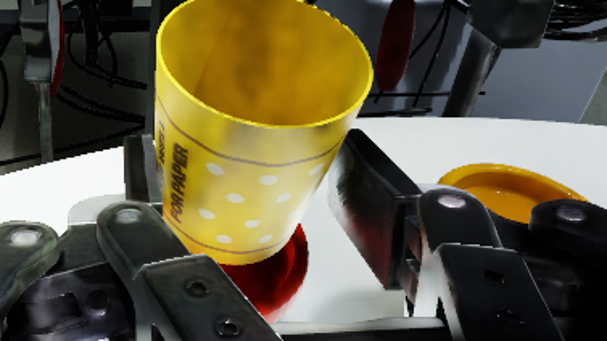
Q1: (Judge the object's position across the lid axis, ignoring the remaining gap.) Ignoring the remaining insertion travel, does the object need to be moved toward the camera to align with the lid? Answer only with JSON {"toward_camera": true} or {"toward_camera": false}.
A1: {"toward_camera": true}
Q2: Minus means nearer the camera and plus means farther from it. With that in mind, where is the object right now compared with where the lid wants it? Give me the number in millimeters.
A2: +6.6 mm
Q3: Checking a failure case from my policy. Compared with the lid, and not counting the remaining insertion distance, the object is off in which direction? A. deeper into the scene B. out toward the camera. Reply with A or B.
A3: A
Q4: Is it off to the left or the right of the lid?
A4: right
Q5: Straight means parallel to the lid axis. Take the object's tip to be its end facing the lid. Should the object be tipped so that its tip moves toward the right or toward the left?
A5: Its tip should move toward the right.
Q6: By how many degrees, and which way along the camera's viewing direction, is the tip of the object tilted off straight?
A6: 6° away from the camera
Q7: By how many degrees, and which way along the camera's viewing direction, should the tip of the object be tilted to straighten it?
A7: 6° toward the camera
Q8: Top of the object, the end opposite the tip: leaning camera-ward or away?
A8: Camera-ward
